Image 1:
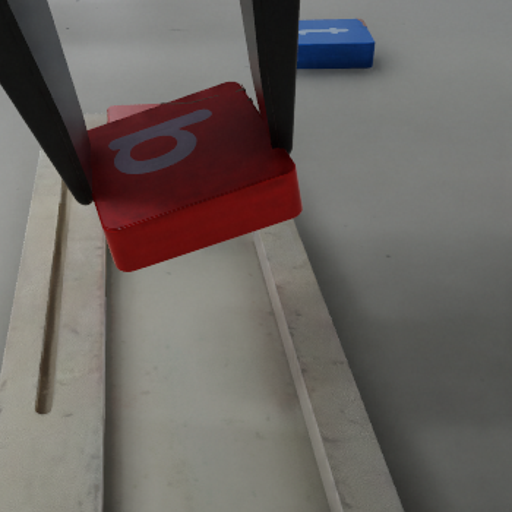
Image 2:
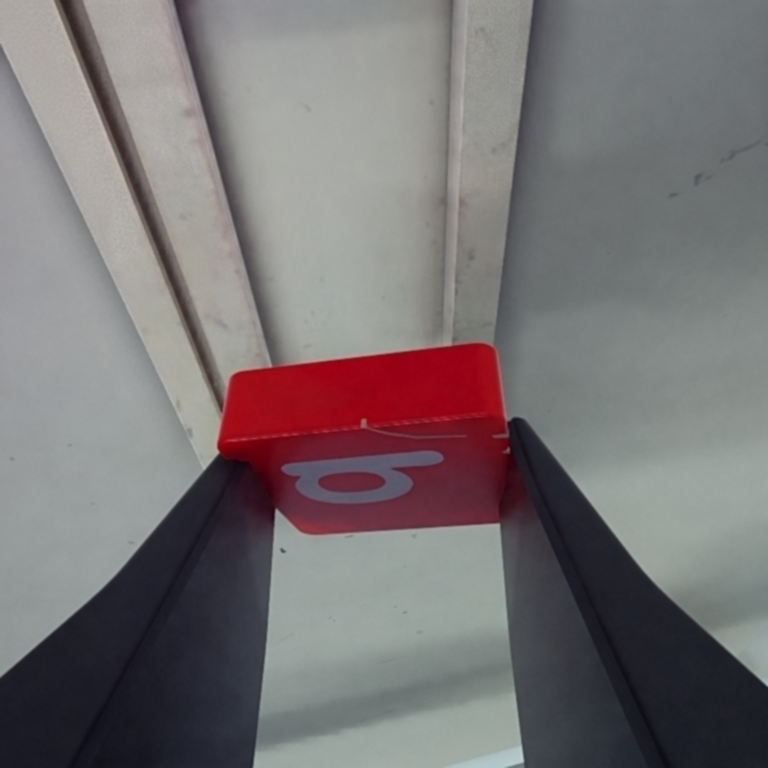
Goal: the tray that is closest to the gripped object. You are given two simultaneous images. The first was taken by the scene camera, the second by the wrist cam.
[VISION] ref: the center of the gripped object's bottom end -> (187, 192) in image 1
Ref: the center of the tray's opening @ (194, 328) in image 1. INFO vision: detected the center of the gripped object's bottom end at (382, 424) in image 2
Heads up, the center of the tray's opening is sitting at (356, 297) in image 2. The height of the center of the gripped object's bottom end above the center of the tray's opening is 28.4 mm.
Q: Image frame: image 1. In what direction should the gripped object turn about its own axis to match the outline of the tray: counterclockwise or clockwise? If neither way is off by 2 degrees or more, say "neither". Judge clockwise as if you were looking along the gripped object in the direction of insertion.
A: Clockwise
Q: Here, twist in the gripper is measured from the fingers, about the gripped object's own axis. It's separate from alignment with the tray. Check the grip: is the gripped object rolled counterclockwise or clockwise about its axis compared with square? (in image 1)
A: Counterclockwise
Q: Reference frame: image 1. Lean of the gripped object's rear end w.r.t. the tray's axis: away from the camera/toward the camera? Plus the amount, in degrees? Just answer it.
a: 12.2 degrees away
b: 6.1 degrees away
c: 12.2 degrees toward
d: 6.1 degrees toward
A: c
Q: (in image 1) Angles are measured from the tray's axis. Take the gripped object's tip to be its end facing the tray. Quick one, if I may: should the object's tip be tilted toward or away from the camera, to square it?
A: Toward
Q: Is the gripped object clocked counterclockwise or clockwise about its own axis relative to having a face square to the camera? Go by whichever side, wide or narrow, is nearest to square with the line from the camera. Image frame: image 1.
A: Counterclockwise
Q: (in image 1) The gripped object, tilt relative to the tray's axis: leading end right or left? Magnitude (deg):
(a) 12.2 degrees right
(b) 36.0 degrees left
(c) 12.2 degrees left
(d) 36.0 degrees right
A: a
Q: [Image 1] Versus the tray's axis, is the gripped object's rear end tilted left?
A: Yes
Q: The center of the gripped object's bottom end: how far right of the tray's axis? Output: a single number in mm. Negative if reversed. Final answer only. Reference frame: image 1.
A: -1.8
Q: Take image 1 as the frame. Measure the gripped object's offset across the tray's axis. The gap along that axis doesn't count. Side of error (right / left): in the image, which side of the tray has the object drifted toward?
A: Left
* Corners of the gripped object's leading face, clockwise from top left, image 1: (85, 173), (245, 119), (307, 215), (119, 277)
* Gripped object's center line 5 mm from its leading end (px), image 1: (181, 170)
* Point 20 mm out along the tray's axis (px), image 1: (196, 234)
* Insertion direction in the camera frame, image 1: [0.06, 0.87, 0.48]
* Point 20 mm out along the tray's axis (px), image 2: (382, 379)
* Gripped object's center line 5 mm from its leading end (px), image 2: (382, 458)
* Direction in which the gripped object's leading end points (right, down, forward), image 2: [0.00, -0.84, 0.55]
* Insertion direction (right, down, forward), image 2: [-0.22, -0.69, 0.69]
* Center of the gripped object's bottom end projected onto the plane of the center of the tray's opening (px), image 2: (346, 298)
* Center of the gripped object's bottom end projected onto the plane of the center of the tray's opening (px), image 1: (185, 328)
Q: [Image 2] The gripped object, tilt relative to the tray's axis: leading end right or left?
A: Right
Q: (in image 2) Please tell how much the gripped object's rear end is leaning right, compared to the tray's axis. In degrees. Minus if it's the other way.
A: -14.6
